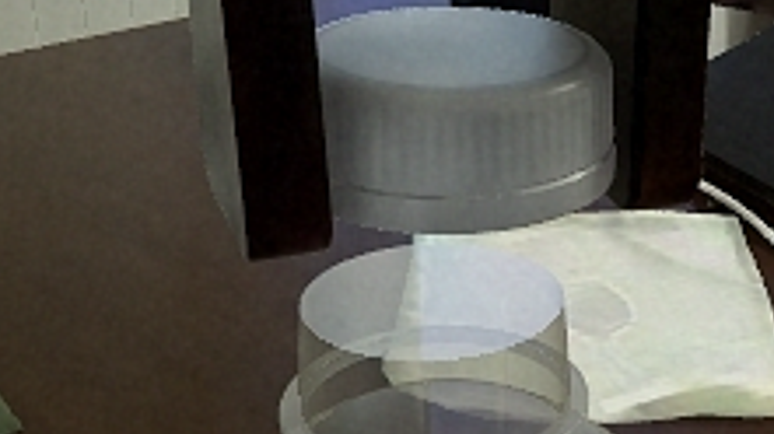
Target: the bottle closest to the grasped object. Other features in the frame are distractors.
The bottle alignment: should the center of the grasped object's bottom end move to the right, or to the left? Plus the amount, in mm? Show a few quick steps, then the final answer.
Leading end at (454, 170), bottle at (434, 297)
Gap along the axis ≈ 13.6 mm
Pushed straight on, it lands at (457, 304)
Its miss has a component of 23.3 px to the right
Scale that way ≈ 10.82 px/mm
Offset = 23.3 / 10.82 = 2.2 mm
Answer: 2.2 mm left
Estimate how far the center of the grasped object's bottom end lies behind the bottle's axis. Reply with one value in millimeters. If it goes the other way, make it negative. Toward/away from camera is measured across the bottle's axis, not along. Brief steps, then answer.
Leading end at (454, 170), bottle at (434, 297)
Gap along the axis ≈ 13.6 mm
Pushed straight on, it lands at (457, 304)
Its miss has a component of 8.1 px toward the viewer
Scale that way ≈ 4.81 px/mm
Offset = 8.1 / 4.81 = 1.7 mm
Answer: -1.7
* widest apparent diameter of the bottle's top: 266 px
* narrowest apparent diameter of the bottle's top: 118 px
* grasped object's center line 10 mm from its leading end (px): (452, 64)
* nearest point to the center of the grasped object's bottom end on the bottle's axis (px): (430, 164)
